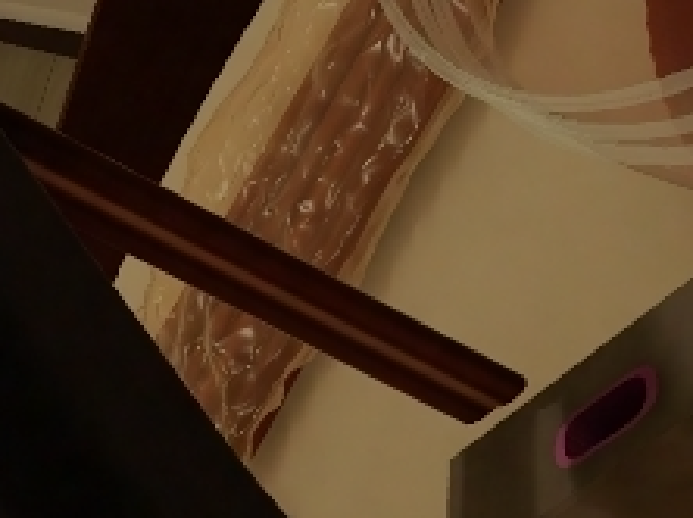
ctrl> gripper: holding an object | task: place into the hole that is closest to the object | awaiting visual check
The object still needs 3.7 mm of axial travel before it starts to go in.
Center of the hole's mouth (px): [604, 417]
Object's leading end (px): [494, 400]
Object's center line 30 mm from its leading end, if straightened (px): [120, 194]

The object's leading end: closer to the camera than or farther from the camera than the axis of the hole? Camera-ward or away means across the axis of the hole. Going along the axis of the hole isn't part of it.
Farther
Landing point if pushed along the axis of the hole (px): [539, 425]

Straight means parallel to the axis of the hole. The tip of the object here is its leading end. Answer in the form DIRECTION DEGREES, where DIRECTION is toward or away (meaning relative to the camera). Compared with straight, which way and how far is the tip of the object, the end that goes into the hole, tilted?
away 11
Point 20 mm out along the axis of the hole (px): [342, 272]

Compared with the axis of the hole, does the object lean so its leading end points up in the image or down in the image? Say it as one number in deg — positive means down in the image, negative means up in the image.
-1
